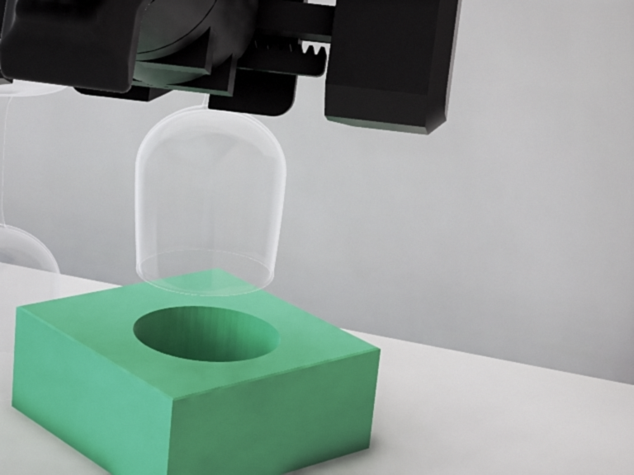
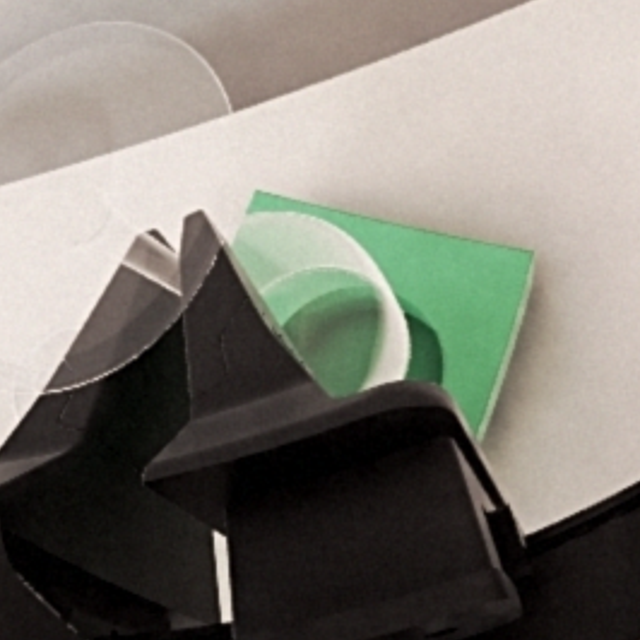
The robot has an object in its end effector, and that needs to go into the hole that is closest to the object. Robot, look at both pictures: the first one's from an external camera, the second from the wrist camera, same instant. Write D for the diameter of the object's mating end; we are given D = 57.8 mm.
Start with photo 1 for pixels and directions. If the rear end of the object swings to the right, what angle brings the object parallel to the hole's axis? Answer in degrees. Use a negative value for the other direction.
+1
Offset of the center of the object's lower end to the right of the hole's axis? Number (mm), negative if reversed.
-2.8
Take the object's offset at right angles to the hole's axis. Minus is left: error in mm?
-2.8 mm
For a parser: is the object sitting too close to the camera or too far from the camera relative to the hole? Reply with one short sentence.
It is too far from the camera.
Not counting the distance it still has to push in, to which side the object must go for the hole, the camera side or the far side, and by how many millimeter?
To the camera side, 4.5 mm.
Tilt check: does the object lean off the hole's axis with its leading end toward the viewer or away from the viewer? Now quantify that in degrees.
0 degrees
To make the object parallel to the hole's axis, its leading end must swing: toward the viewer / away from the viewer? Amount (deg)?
0 degrees
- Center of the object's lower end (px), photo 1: (205, 272)
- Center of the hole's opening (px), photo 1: (207, 332)
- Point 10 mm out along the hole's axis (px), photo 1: (209, 309)
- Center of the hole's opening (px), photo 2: (351, 371)
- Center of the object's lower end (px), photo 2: (318, 353)
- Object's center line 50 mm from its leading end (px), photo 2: (259, 321)
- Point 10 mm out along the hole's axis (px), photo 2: (344, 367)
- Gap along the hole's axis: 23.7 mm
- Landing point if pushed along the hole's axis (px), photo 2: (337, 365)
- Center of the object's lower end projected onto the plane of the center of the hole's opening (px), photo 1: (200, 328)
